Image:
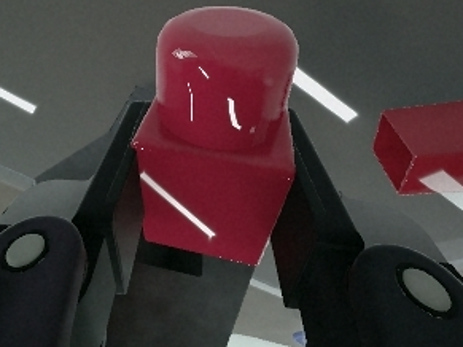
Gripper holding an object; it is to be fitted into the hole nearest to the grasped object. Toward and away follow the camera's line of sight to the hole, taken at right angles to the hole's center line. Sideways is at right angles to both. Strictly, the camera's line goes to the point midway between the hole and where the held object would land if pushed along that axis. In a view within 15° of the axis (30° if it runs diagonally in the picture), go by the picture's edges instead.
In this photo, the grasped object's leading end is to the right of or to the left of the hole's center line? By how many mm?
right, 8.4 mm

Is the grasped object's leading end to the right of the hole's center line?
yes

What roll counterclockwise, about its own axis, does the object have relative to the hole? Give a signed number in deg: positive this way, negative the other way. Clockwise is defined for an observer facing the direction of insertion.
-10

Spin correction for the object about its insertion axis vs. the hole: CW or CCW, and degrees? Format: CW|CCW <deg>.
CCW 10

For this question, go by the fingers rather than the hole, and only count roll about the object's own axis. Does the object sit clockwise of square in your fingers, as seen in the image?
Yes

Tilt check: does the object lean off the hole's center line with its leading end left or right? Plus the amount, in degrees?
right, 22 degrees

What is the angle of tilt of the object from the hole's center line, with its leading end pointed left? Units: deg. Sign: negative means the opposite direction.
-22
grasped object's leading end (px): (207, 202)
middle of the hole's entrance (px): (160, 214)
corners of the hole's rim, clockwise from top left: (125, 161), (203, 186), (202, 277), (100, 253)
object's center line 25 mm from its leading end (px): (214, 145)
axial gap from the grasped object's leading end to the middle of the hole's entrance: 22.3 mm
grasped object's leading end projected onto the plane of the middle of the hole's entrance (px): (178, 230)
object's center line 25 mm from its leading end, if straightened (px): (254, 158)
